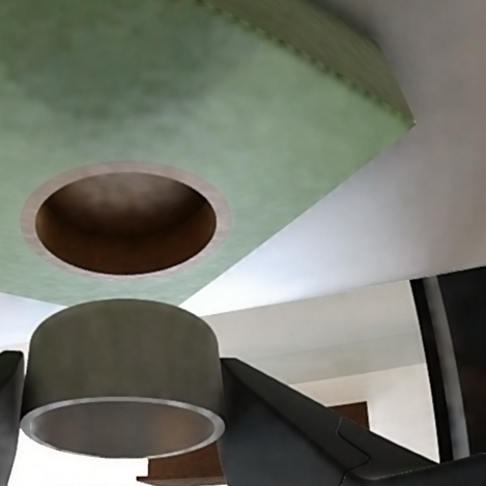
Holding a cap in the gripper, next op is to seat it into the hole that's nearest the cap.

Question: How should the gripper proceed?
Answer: Swing the cap's back end 5 degrees further from the camera, pivoting on its leading end. Then slide it straight in.
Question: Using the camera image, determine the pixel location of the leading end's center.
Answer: [124, 342]
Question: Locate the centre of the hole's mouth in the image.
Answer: [126, 231]
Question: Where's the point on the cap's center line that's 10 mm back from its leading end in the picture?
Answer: [123, 388]
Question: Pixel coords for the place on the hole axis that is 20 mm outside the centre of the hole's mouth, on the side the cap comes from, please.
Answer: [126, 312]
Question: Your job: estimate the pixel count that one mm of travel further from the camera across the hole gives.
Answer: 2.4
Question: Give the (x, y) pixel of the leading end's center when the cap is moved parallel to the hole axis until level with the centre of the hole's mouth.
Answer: [125, 231]
